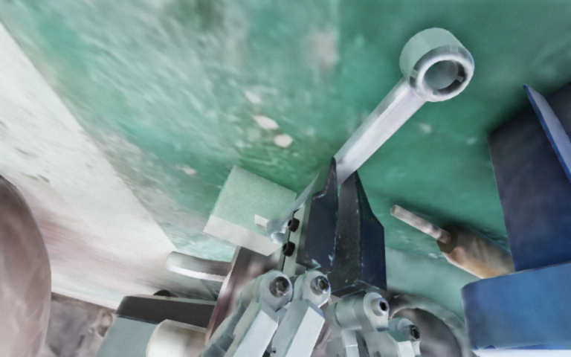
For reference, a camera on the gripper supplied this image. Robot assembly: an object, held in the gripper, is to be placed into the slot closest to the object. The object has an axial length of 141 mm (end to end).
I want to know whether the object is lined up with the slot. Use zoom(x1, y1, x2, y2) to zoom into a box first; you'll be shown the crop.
zoom(220, 190, 320, 290)
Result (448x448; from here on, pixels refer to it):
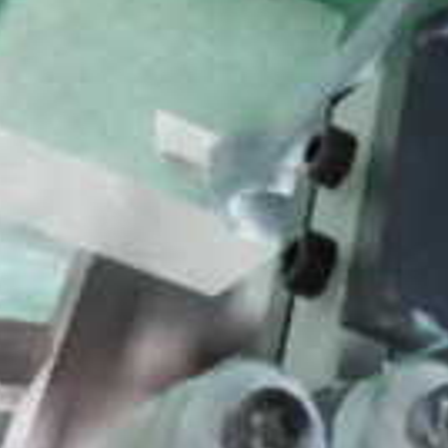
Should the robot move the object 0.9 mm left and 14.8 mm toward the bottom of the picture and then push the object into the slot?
Not yet. That move goes the wrong way. Swing the object's tail end 4 degrees left and 10 degrees toward the bottom of the picture, pivoting on its leading end. Move the object 0.9 mm left and 14.8 mm toward the top of the picture. Then guide it straight in.
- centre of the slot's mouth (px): (209, 157)
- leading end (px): (244, 222)
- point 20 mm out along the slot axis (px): (256, 113)
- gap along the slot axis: 13.5 mm
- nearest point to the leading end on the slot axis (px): (240, 128)
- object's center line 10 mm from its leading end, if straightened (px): (270, 202)
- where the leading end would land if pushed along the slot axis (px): (211, 247)
